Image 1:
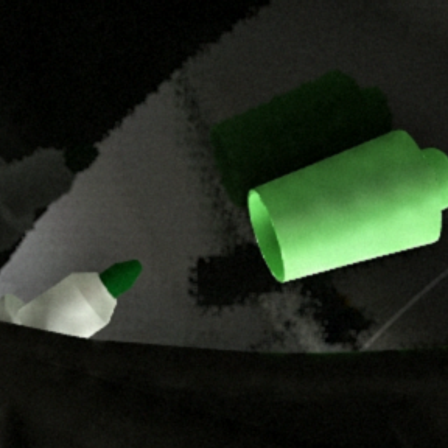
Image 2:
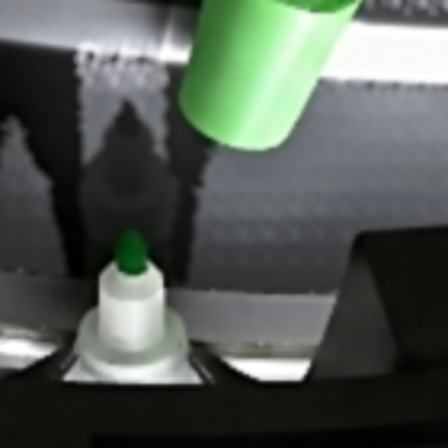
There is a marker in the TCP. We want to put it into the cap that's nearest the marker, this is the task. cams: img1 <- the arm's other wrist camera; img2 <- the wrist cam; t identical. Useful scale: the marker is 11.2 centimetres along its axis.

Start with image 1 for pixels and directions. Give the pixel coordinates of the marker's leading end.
[140, 263]
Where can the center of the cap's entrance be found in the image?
[265, 236]
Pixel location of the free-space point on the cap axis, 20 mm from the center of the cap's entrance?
[146, 276]
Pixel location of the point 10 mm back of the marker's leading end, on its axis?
[85, 302]
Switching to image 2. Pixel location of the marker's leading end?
[130, 233]
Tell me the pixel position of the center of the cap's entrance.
[235, 110]
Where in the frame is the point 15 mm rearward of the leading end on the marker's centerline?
[131, 310]
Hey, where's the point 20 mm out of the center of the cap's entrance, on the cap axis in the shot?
[192, 213]
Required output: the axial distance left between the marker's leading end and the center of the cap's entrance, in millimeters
20.4
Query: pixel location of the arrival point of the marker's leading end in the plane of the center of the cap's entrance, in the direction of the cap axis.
[170, 125]
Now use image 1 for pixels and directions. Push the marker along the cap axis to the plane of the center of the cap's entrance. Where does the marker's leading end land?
[276, 217]
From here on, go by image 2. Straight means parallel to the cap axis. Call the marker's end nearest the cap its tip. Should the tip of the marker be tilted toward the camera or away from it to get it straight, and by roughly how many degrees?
Toward the camera, 4.0°
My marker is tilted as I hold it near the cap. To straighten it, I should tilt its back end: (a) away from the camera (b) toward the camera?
a
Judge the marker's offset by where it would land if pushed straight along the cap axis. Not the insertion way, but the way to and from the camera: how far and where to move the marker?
8.1 mm farther from the camera
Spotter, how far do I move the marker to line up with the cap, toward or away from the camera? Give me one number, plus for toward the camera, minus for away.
-8.1 mm
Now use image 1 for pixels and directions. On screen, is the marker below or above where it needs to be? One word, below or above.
above
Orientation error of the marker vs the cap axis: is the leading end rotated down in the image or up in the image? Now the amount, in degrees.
16.2° up
